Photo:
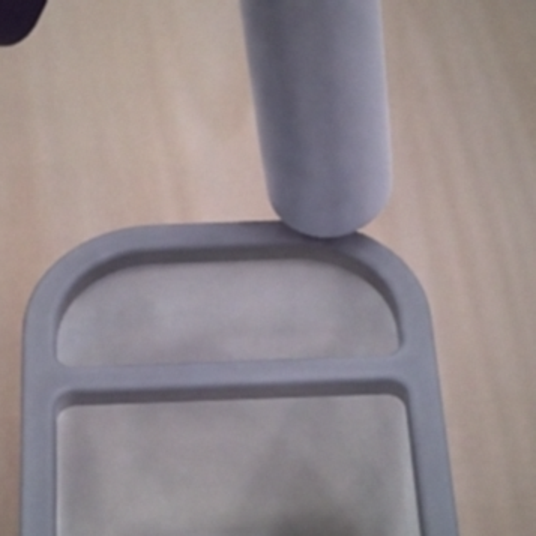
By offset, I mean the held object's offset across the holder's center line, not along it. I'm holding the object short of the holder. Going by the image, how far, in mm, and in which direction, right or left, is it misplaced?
19.7 mm, right
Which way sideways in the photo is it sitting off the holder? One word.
right
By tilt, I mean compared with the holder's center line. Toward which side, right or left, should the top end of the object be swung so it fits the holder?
right
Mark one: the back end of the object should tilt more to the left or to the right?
right
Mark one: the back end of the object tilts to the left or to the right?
left
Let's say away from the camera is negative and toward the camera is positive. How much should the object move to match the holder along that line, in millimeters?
+24.3 mm
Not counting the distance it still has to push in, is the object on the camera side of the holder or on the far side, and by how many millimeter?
On the far side, 24.3 mm.
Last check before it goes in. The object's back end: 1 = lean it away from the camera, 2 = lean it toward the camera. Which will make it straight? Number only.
1
